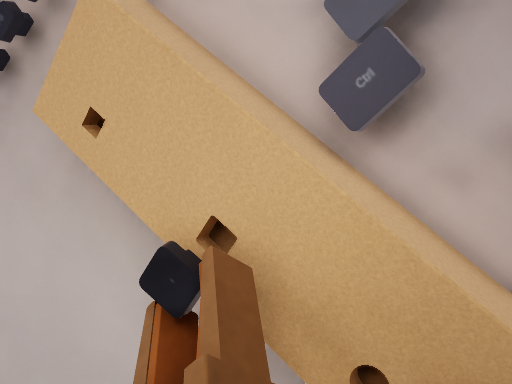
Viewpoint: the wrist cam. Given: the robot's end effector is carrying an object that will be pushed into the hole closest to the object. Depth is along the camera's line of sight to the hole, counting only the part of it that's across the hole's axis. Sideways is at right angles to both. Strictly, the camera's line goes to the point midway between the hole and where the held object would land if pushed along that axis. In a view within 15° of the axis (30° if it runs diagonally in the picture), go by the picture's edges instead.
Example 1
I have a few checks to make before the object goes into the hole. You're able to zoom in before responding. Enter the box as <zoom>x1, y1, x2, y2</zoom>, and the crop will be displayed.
<zoom>120, 180, 280, 340</zoom>
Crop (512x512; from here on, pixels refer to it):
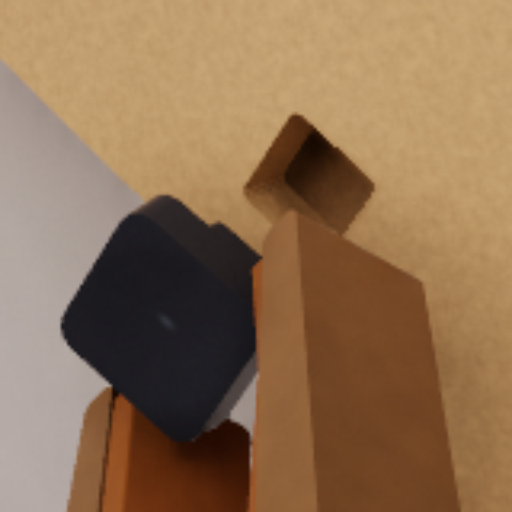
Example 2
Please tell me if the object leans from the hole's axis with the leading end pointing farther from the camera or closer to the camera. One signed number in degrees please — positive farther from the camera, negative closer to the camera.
3.6
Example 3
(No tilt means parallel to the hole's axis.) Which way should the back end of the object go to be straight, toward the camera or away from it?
Away from the camera, by 3.6°.
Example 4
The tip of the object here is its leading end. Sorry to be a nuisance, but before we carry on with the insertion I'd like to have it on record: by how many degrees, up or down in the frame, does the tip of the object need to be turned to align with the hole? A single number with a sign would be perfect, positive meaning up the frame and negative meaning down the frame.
-4.3°
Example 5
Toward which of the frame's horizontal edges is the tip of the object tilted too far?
Toward the top edge
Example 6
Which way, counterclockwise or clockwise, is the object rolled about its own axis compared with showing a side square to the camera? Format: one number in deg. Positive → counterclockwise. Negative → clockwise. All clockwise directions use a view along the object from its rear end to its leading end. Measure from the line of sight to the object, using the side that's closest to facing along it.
20.6
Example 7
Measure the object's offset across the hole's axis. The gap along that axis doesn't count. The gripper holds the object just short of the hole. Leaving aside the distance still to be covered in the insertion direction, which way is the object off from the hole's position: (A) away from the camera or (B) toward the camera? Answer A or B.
A
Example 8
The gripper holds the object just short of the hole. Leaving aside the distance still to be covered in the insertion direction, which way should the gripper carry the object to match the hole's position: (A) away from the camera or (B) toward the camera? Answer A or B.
B
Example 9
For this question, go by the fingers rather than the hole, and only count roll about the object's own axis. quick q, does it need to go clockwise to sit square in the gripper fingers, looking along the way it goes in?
yes
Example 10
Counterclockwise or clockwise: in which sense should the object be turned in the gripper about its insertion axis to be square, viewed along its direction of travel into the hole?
Clockwise
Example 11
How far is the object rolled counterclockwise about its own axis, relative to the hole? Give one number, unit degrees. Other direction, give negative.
0.2
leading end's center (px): (230, 284)
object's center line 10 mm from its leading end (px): (169, 322)
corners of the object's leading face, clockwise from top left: (217, 217), (289, 281), (242, 350), (172, 287)
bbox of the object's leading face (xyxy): [172, 217, 289, 350]
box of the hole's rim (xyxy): [240, 108, 377, 270]
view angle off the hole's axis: 35.3°
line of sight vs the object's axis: 35.7°
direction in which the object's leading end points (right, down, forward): [0.39, -0.18, 0.90]
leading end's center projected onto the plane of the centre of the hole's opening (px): (301, 251)
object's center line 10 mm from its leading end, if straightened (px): (159, 316)
